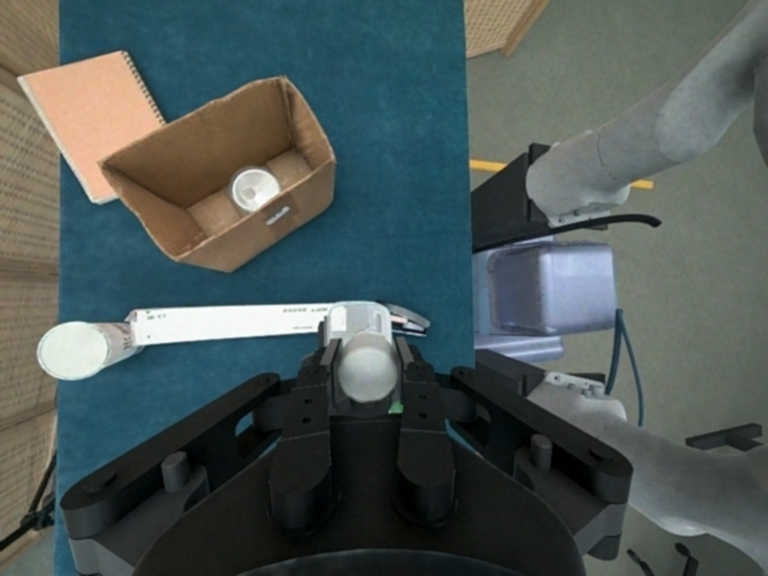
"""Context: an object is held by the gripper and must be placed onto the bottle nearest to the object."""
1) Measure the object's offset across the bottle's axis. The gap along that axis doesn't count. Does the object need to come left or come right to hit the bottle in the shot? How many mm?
Right, 4.7 mm
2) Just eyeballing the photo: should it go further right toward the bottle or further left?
It should go further right.
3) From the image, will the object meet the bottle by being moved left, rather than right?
No
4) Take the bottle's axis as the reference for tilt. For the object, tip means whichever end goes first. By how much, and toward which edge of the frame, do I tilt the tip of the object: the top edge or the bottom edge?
11° toward the bottom edge
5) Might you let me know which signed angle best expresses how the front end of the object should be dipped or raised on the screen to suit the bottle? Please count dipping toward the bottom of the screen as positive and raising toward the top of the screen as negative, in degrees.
+11°
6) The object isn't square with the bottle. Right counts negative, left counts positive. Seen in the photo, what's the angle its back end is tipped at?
8°
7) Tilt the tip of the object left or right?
Left
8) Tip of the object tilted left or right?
Right
